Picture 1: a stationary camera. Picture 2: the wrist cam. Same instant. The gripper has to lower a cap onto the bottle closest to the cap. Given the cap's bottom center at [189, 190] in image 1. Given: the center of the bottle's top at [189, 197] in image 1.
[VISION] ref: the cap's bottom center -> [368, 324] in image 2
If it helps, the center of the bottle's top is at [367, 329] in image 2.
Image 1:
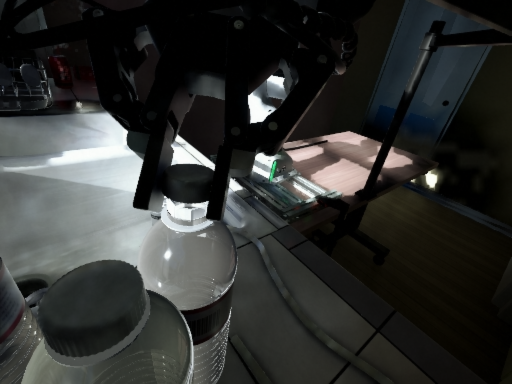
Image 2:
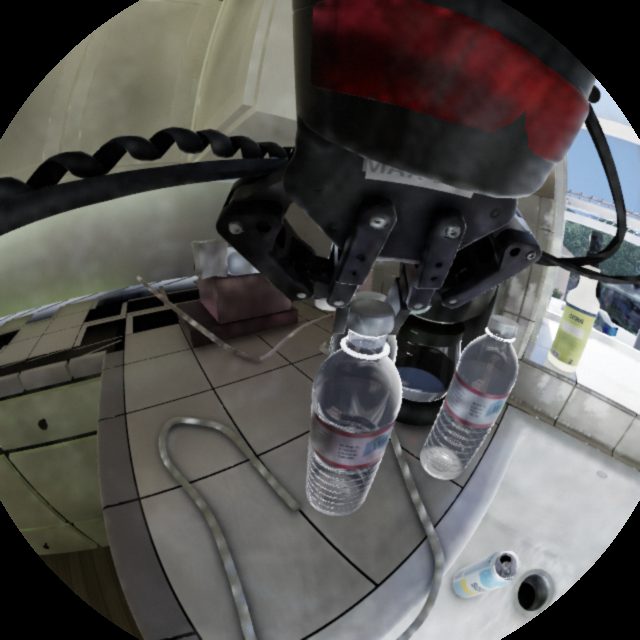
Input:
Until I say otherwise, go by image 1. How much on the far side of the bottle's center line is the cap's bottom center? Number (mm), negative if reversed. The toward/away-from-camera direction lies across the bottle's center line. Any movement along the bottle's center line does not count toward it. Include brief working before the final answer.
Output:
Image 1: bottom at [189, 190], bottle at [189, 197]
Image 2: bottom at [368, 324], bottle at [367, 329]
Let g be the gap along the axis, d the offset away from image 1's camera, and s the offset to the right in image 1
s ≈ 0.2 mm
In image 1 it looks 3.7 mm out along the axis: 0.84 g + 0.55 d = 3.7
In image 2 it looks 3.5 mm out along the axis: 0.92 g - 0.35 d - 0.18 s = 3.5
Solving: g = 4.0 mm, d = 0.5 mm
So: 0.5
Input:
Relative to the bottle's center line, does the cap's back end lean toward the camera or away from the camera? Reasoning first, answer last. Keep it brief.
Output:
If it were straight, the cap would be seen about 58° from end-on
It's seen about 63° from end-on
Its back end leans 63 - 58 = 5° away from the camera, so its bottom points toward the camera
So: away
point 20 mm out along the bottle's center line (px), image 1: [189, 165]
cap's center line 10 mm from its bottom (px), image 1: [190, 174]
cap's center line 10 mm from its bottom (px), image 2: [370, 309]
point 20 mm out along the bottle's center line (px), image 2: [372, 298]
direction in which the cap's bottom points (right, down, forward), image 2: [-0.04, 0.88, 0.46]
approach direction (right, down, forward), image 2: [-0.07, 0.92, 0.38]
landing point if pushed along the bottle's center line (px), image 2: [367, 330]
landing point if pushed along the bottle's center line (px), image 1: [190, 196]
